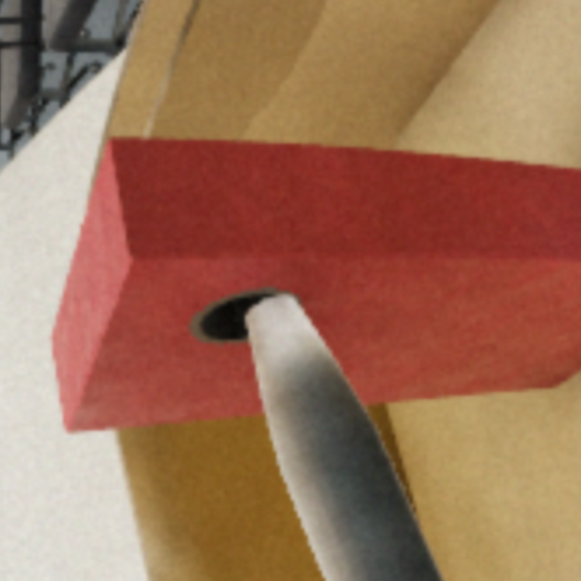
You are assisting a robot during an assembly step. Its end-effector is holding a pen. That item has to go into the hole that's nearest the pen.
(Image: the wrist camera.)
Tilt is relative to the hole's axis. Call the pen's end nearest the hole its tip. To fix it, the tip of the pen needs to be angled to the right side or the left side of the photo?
It needs to be angled to the right side.

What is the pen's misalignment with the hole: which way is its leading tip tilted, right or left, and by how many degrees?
Left, 7 degrees

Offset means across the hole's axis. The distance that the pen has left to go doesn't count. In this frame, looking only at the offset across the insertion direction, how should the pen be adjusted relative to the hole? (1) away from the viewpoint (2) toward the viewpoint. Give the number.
1

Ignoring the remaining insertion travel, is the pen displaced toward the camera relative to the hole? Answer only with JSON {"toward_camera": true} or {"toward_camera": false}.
{"toward_camera": true}

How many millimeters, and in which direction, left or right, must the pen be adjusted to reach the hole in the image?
2.9 mm, left
